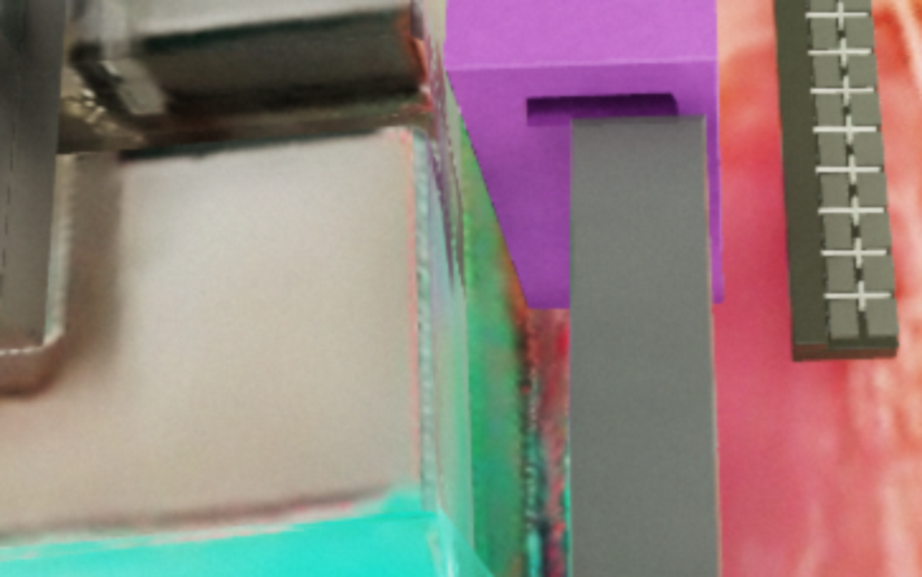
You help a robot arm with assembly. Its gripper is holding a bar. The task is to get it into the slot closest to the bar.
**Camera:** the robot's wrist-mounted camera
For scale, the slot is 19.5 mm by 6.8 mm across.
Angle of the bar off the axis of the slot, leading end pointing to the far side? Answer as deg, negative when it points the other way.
1

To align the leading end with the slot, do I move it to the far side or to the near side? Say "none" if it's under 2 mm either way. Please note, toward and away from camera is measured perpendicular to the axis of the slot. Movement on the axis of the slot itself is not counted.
none

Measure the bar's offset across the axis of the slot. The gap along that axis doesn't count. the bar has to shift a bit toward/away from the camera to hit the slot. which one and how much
toward, 1.4 mm
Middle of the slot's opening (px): x=600, y=109
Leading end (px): x=638, y=120
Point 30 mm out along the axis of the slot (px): x=599, y=330
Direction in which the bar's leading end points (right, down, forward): [-0.03, -0.93, 0.36]
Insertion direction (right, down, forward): [-0.02, -0.94, 0.35]

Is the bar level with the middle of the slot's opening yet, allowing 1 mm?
Yes
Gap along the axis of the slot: 0.0006 m
